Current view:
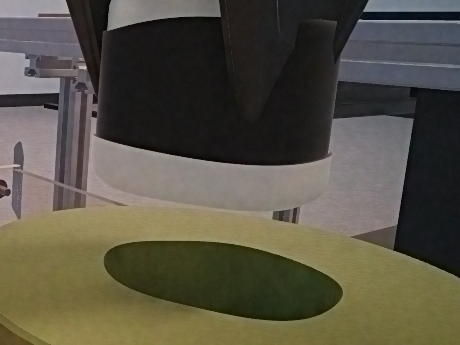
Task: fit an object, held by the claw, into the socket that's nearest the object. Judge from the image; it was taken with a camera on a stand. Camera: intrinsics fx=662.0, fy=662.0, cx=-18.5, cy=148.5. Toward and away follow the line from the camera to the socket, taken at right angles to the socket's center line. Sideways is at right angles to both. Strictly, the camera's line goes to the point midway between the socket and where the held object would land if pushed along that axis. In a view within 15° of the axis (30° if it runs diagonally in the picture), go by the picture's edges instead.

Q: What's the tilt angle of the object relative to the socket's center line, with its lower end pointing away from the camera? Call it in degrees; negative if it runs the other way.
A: 0
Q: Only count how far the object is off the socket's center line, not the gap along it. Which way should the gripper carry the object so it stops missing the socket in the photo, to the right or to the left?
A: It should carry it to the right.
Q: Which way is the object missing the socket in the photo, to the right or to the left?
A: It's missing it to the left.
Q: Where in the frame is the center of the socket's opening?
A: (217, 271)
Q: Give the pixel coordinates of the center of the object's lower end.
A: (201, 185)
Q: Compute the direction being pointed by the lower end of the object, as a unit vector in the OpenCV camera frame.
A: [-0.04, 0.98, 0.18]
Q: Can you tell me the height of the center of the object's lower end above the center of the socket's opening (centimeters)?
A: 1.42 cm
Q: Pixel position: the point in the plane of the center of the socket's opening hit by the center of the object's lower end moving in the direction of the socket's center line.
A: (193, 270)
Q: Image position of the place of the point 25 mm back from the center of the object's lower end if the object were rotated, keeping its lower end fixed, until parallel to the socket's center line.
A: (217, 26)
